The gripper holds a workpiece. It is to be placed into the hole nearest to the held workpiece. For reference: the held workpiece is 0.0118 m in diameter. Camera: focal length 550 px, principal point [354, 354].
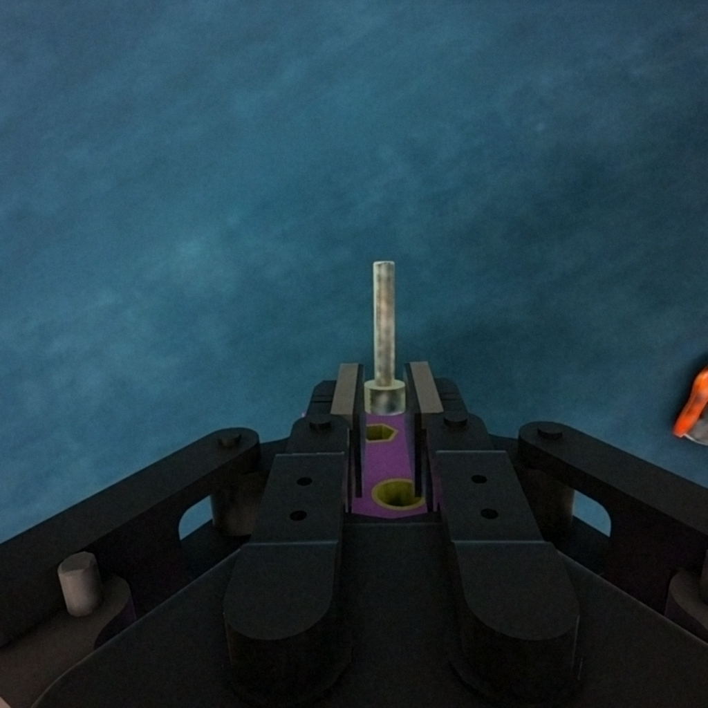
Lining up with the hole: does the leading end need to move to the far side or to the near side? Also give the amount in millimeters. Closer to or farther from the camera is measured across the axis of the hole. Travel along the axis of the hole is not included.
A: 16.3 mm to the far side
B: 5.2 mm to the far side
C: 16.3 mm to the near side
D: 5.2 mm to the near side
B
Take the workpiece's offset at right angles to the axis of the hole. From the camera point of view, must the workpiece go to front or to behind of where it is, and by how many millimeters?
To behind, 5.2 mm
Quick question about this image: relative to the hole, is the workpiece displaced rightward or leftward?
It's displaced leftward.
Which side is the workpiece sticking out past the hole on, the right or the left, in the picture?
left
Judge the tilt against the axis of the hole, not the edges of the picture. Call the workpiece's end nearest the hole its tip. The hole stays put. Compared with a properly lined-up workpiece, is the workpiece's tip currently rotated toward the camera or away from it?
The tip is rotated 6° toward the camera.
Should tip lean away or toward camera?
away
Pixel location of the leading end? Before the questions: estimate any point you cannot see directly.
[384, 409]
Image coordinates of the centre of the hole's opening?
[399, 493]
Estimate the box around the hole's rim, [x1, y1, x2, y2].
[376, 481, 422, 506]
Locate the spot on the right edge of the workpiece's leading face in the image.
[405, 409]
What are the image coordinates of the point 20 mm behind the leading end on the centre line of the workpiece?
[384, 340]
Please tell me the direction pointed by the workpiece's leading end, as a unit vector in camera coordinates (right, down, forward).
[0.02, 0.98, 0.20]
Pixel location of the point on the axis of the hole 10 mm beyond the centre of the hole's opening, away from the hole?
[399, 465]
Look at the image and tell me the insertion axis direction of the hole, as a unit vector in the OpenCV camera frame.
[0.02, 0.95, 0.31]
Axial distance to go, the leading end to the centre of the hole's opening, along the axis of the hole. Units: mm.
30.8 mm
